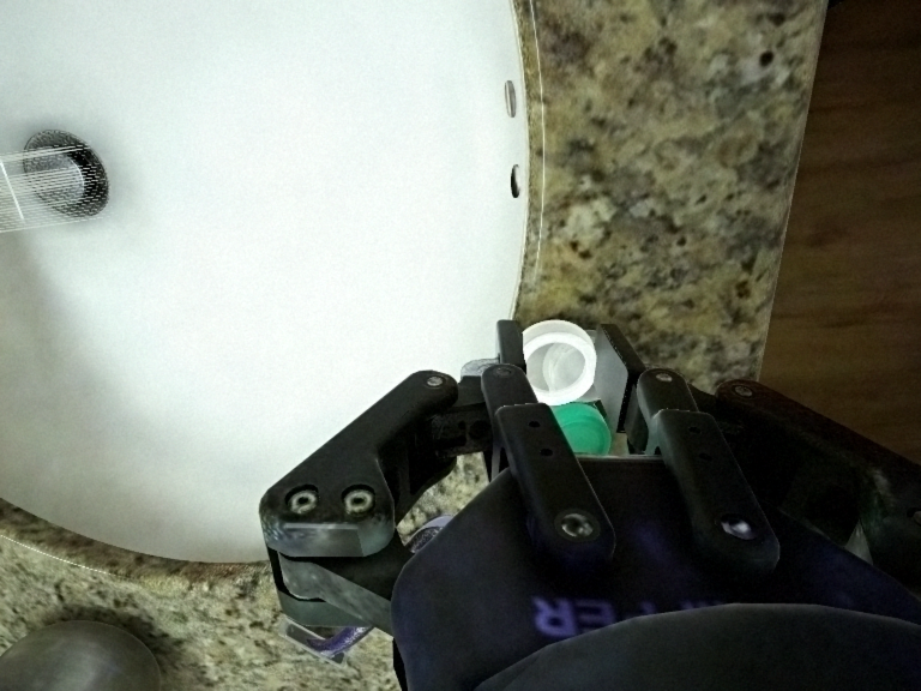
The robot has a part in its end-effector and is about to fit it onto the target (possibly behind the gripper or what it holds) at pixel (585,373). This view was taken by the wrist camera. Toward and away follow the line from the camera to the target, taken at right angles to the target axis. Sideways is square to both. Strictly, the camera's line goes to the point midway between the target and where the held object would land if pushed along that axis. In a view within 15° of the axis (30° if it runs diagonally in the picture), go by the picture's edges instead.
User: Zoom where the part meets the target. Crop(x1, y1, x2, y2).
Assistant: crop(460, 230, 670, 440)
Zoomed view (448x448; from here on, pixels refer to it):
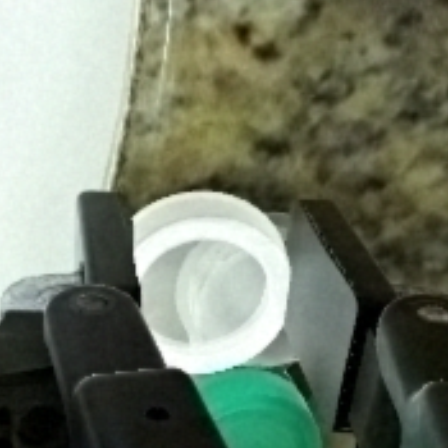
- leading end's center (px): (194,274)
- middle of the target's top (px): (266,305)
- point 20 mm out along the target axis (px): (292,362)
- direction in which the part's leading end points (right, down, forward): [0.02, -0.43, 0.90]
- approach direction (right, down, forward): [0.02, -0.42, 0.91]
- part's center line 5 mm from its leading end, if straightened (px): (199,288)
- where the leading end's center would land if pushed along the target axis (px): (188,256)

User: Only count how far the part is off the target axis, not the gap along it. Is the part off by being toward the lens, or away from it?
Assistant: Toward the lens, 15.3 mm.

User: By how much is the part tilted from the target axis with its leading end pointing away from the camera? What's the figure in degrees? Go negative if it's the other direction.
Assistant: -1
